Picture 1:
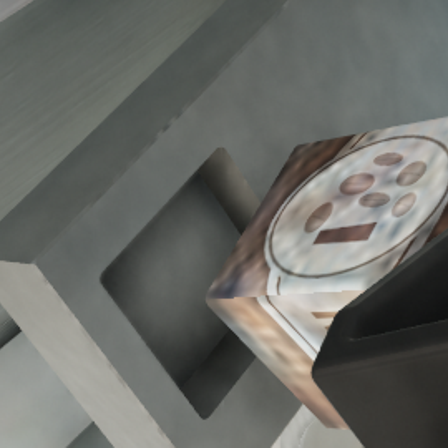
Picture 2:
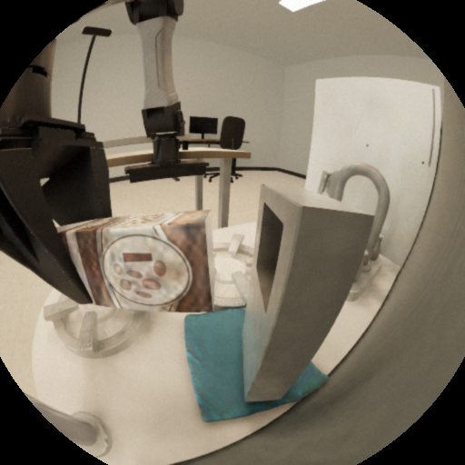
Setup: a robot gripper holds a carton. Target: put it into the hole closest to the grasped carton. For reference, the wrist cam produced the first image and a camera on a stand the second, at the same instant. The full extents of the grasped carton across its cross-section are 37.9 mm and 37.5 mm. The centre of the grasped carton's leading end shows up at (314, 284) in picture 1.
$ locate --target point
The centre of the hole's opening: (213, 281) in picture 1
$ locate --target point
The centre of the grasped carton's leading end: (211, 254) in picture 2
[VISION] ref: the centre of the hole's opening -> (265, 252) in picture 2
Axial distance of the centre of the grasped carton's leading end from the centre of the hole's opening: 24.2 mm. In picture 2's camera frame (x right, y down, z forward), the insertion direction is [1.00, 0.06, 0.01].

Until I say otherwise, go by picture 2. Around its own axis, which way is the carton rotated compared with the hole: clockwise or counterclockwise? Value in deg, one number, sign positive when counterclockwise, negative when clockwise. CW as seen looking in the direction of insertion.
7
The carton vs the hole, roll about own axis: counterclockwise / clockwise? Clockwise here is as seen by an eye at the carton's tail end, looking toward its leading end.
counterclockwise
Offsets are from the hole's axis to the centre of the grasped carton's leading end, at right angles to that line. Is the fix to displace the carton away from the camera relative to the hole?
No
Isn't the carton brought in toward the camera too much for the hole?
No
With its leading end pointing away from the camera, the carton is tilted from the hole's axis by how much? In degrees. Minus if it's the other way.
2
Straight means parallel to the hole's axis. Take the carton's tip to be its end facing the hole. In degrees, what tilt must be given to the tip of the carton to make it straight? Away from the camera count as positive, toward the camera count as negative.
-2°
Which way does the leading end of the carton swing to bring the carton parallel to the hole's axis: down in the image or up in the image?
down
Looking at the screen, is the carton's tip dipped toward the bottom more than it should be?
No
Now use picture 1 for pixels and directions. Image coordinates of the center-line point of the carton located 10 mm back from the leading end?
(353, 281)
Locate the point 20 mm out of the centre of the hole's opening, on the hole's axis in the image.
(280, 288)
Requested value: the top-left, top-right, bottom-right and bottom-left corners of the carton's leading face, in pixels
(298, 141), (410, 271), (331, 432), (202, 300)
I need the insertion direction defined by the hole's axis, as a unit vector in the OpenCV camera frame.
[-0.67, 0.07, 0.74]
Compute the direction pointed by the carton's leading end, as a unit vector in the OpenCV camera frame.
[-0.67, 0.18, 0.71]
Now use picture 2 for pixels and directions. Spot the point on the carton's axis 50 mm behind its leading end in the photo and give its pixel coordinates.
(116, 257)
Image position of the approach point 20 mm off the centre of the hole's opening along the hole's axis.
(220, 249)
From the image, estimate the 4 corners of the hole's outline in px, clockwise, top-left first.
(264, 201), (283, 224), (265, 314), (256, 267)
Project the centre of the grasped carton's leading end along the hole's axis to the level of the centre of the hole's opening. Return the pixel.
(263, 257)
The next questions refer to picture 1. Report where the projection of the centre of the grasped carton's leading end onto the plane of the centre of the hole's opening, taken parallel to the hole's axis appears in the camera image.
(231, 275)
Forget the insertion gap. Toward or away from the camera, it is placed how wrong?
Too far away from the camera
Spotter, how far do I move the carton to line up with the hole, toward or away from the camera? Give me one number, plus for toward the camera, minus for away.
+5 mm
